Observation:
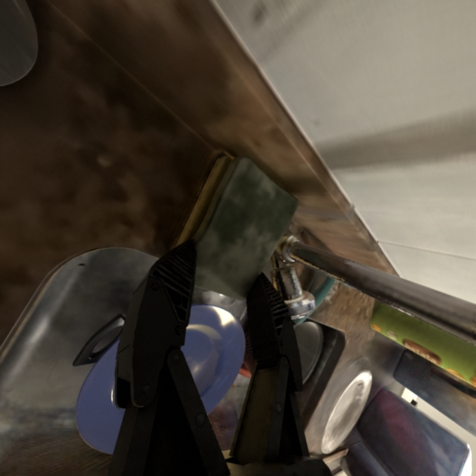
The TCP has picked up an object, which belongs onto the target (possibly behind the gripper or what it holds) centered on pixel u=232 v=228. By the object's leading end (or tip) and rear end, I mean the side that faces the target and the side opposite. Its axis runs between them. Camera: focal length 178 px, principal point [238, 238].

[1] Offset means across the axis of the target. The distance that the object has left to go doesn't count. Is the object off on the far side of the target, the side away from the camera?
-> No

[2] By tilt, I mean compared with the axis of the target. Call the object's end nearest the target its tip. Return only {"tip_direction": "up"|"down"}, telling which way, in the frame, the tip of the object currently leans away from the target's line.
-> {"tip_direction": "up"}

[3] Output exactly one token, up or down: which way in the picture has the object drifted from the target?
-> down

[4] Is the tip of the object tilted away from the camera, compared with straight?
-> Yes

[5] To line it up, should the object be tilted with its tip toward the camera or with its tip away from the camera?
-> Tilt it 2.9° with its tip toward the camera.

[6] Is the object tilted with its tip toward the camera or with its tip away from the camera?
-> It's tilted 2.9° with its tip away from the camera.
